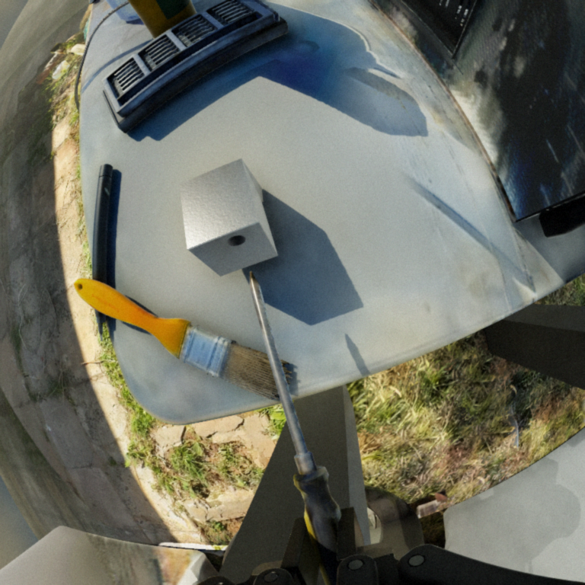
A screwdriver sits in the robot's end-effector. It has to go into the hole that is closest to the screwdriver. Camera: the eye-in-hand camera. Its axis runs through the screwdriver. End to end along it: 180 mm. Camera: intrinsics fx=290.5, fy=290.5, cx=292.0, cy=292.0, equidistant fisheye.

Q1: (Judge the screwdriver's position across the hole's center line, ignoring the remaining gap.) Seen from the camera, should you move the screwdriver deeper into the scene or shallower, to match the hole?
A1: Shallower
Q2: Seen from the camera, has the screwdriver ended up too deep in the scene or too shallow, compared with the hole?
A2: Too deep
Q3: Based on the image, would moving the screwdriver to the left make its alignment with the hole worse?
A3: No
